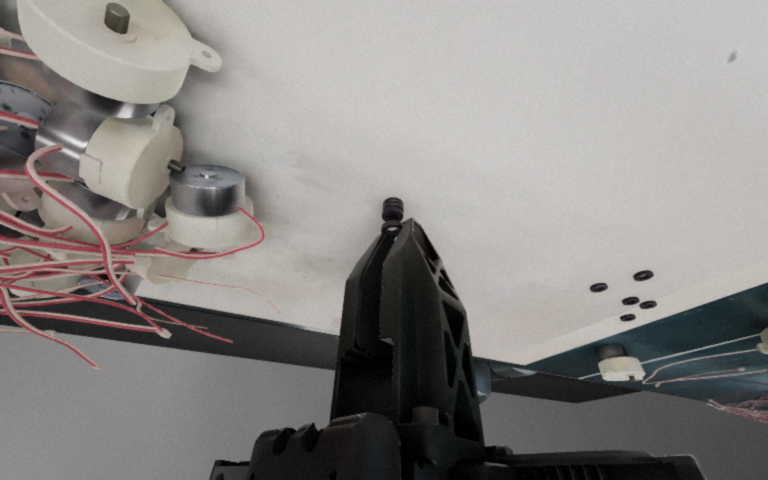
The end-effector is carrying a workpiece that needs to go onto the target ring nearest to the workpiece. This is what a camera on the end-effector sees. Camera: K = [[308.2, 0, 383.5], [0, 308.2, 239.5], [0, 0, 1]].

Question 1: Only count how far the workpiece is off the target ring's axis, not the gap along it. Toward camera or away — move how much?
4.5 mm away from the camera.

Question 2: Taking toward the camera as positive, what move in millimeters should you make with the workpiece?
-4.5 mm
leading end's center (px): (392, 227)
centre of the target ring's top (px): (392, 217)
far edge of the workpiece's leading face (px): (392, 233)
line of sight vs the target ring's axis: 48.3 degrees
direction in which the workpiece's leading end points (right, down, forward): [-0.08, -0.83, 0.55]
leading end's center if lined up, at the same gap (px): (392, 233)
